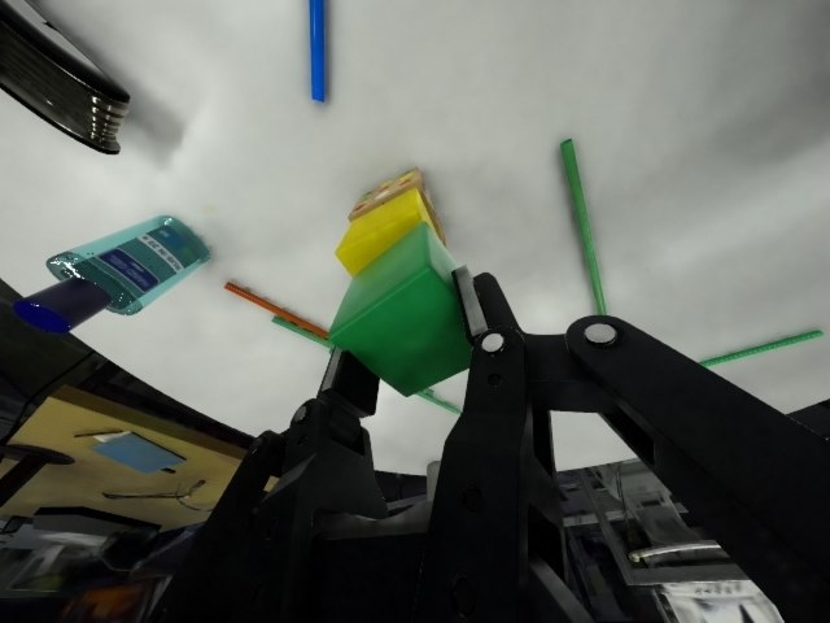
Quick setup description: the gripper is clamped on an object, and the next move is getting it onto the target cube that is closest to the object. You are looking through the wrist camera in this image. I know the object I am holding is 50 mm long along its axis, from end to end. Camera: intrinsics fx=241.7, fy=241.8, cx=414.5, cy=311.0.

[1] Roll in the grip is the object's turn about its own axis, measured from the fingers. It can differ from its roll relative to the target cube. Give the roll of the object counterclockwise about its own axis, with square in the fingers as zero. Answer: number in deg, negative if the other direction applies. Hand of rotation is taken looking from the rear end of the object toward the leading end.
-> 7.0
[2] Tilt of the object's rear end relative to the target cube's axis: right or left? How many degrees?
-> Left, 0.9°
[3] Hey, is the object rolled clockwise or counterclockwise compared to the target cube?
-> Counterclockwise
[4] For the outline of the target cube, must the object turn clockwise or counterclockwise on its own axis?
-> Clockwise
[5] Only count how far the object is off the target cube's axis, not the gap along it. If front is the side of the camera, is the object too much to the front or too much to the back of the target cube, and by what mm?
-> Too much to the back, 3.0 mm.
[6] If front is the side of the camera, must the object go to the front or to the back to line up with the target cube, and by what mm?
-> To the front, 3.0 mm.
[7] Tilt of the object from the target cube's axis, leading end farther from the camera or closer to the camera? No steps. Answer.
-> Farther
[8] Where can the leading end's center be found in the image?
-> [415, 282]
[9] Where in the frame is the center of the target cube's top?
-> [396, 272]
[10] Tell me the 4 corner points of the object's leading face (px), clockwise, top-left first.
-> [352, 275], [424, 218], [476, 289], [408, 329]
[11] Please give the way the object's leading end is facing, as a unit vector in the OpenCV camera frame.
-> [0.00, -0.59, 0.81]
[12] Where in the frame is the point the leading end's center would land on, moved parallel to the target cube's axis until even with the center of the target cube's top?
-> [415, 277]
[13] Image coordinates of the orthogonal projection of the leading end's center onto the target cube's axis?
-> [396, 276]
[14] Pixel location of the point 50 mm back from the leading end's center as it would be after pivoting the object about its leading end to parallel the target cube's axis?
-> [416, 350]
